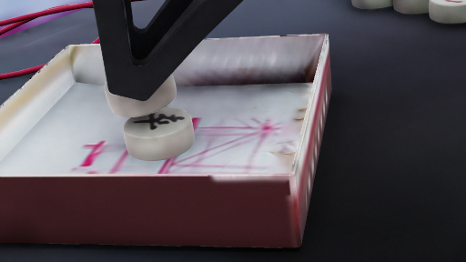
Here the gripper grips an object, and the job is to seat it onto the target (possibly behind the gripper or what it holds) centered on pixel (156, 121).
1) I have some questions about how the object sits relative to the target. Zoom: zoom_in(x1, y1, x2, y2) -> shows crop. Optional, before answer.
zoom_in(80, 40, 240, 200)
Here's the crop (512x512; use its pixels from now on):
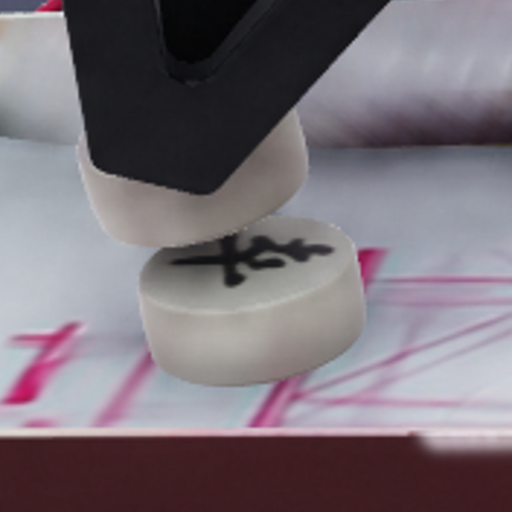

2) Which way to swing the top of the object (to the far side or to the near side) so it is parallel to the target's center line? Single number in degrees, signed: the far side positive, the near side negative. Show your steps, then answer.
If it were straight, the object would be seen about 67° from end-on
It's seen about 65° from end-on
Its top leans 67 - 65 = 2° to the near side, so its bottom points to the far side
Final answer: +2

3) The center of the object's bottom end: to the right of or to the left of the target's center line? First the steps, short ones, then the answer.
Bottom at (205, 194), target at (245, 259)
Gap along the axis ≈ 5.9 mm
Pushed straight on, it lands at (213, 238)
Its miss has a component of 28.0 px left
Scale that way ≈ 8.33 px/mm
Offset = 28.0 / 8.33 = 3.4 mm
Final answer: left

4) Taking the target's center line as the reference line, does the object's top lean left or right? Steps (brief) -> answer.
Bottom at (205, 194)
10 mm back along its center line: (182, 121)
If it were straight, that would be at (191, 118)
The difference has a component of 9.3 px left
At about 8.45 px/mm, that's 9.3 / 8.45 = 1.1 mm
Its top leans asin(1.1 / 10) = 6° that way, so its bottom points right
Final answer: left

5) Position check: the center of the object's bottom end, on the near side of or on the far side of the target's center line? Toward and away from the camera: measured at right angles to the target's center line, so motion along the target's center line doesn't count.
far side

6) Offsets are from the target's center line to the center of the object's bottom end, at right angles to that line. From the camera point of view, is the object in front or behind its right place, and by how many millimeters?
Behind, 7.8 mm
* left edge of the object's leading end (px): (99, 224)
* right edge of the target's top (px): (354, 240)
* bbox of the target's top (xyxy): [135, 213, 354, 310]
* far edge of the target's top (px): (237, 216)
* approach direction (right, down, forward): [0.12, 0.89, 0.44]
